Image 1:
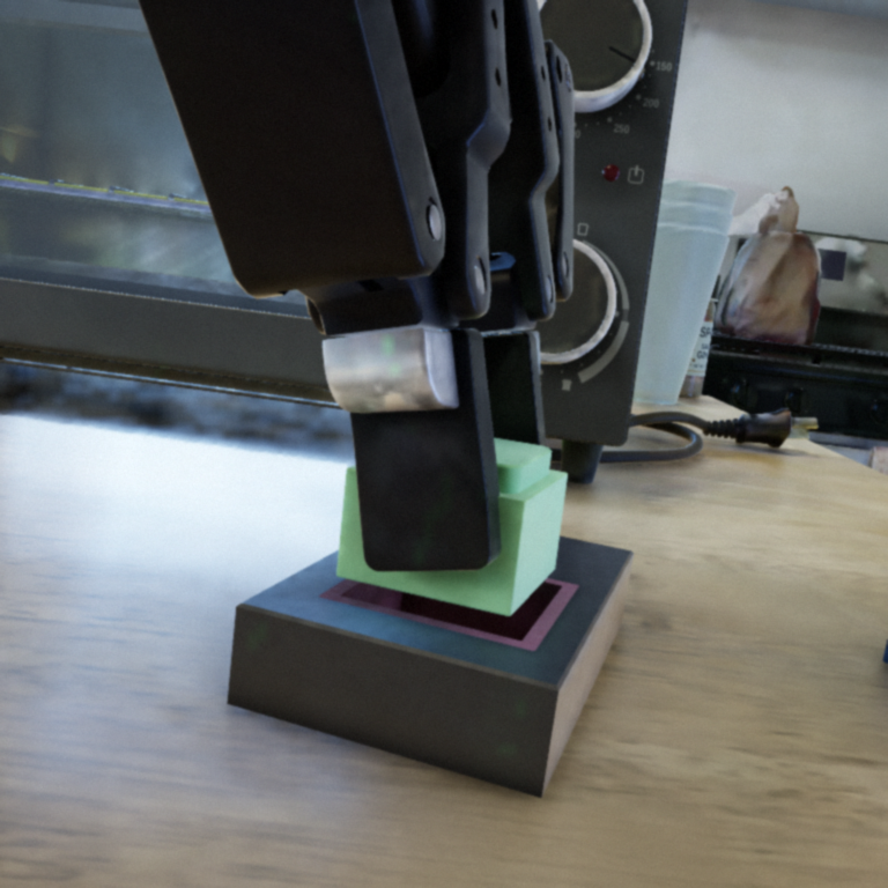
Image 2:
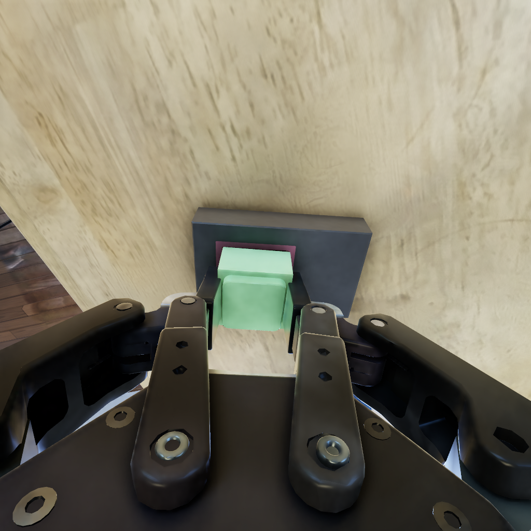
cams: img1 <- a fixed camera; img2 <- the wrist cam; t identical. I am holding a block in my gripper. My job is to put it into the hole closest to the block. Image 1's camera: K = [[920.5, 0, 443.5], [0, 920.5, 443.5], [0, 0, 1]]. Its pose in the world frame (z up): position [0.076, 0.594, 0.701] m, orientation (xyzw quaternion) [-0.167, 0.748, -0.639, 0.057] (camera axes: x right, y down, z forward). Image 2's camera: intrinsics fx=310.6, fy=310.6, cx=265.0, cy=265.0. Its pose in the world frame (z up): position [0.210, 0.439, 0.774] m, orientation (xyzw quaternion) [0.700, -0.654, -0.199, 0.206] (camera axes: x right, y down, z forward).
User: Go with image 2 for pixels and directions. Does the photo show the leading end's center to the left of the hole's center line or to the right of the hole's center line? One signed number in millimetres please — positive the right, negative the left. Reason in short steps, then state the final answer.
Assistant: Leading end at (254, 276), hole at (254, 276)
Gap along the axis ≈ 2.9 mm
Pushed straight in, it lands at (254, 273)
Its miss has a component of 0.5 px to the right
Scale that way ≈ 1.98 px/mm
Offset = 0.5 / 1.98 = 0.3 mm
So: 0.3
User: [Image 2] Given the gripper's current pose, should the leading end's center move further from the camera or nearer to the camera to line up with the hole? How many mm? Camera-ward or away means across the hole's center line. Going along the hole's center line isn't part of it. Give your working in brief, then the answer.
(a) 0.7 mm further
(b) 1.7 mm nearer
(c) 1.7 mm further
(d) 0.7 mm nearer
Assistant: Image 2: leading end at (254, 276), hole at (254, 276)
Image 1: leading end at (451, 573), hole at (458, 590)
Let g be the gap along the axis, d the offset away from image 2's camera, and s the offset to the right in image 2
s ≈ 0.2 mm
In image 2 it looks 0.3 mm out along the axis: 0.58 g + 0.82 d = 0.3
In image 1 it looks 3.0 mm out along the axis: 0.95 g - 0.09 d + 0.31 s = 3.0
Solving: g = 2.9 mm, d = -1.7 mm
So: c
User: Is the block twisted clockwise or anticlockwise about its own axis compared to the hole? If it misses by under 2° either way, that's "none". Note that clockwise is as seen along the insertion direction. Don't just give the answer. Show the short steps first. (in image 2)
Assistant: Across its leading end, its midline runs from (222, 274) to (286, 279)
Matched to the hole, that would run from (222, 275) to (286, 278)
So it's rolled about 1° clockwise
So: none
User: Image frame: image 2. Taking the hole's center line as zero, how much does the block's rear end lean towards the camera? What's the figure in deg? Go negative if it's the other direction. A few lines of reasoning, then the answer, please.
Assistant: If it were straight, the block would be seen about 35° from end-on
It's seen about 35° from end-on
Its rear end leans 35 - 35 = 0°
So: 0
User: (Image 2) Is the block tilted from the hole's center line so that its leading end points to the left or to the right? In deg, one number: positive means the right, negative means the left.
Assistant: 0
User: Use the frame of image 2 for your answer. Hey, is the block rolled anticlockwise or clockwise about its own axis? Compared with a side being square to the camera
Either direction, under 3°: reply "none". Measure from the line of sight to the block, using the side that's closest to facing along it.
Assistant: none
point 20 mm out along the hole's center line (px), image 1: (472, 484)
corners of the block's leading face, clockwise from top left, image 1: (335, 576), (405, 537), (555, 569), (510, 617)
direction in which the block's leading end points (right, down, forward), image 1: [-0.12, 0.98, 0.16]
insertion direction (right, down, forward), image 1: [-0.13, 0.98, 0.18]
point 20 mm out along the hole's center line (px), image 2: (252, 301)
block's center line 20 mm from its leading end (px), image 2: (253, 302)
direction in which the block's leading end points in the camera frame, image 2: [0.00, -0.54, 0.84]
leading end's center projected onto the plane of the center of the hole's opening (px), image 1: (449, 588)
